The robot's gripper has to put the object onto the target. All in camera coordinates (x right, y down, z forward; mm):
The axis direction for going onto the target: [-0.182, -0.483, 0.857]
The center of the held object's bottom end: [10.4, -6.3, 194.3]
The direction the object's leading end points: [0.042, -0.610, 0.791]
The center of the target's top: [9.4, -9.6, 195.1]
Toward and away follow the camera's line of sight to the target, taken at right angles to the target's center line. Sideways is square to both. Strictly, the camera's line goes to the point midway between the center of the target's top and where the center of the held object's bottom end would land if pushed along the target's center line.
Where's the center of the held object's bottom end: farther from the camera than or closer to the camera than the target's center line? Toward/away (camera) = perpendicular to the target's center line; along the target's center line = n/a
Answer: farther
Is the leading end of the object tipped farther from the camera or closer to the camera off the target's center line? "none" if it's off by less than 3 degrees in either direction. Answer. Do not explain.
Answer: none
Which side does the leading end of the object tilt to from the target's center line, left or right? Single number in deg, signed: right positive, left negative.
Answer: 15
